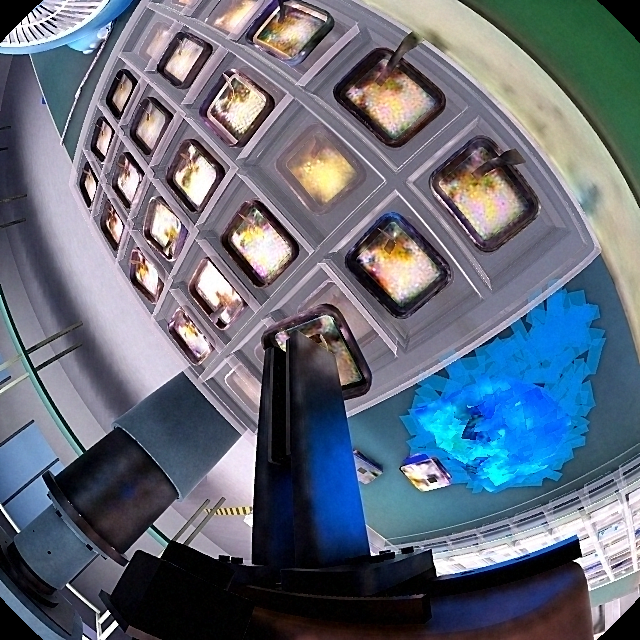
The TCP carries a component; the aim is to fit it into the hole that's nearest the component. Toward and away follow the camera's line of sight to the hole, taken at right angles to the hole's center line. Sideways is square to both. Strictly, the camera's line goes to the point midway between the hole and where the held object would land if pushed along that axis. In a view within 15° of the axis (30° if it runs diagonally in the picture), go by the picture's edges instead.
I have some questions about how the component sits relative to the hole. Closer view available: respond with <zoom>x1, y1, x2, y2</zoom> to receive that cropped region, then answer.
<zoom>170, 190, 480, 500</zoom>
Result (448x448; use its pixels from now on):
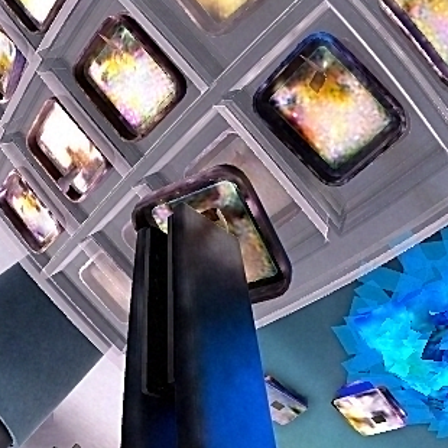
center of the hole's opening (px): (227, 209)
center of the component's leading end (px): (216, 237)
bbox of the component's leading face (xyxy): [134, 154, 299, 302]
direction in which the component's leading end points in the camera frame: [0.24, -0.42, 0.87]
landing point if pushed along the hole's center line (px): (245, 202)
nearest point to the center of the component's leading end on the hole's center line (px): (196, 244)
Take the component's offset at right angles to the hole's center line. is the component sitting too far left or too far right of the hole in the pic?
too far right
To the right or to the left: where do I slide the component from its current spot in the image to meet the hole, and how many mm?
To the left, 4 mm
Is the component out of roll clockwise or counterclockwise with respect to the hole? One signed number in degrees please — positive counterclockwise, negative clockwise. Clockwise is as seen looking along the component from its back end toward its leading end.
-18
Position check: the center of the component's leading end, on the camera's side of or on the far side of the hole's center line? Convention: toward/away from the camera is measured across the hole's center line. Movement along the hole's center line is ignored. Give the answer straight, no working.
camera's side
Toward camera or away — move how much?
8 mm away from the camera.
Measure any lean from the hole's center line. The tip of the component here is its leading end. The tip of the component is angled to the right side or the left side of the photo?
It is angled to the left side.
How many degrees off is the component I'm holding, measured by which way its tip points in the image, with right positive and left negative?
-8°
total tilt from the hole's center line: 10°
